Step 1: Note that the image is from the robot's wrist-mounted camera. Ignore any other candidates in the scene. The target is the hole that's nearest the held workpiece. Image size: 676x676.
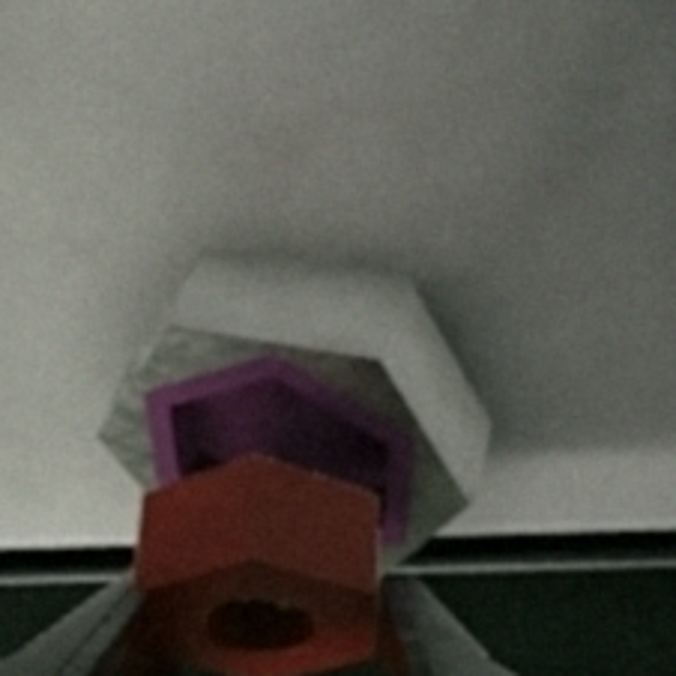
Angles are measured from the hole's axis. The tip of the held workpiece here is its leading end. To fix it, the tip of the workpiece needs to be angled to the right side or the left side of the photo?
It needs to be angled to the right side.
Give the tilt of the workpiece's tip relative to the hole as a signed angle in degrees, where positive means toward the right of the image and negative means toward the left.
-15°
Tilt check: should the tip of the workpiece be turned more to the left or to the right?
right
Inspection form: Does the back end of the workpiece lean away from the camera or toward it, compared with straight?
The back end leans 4° away from the camera.
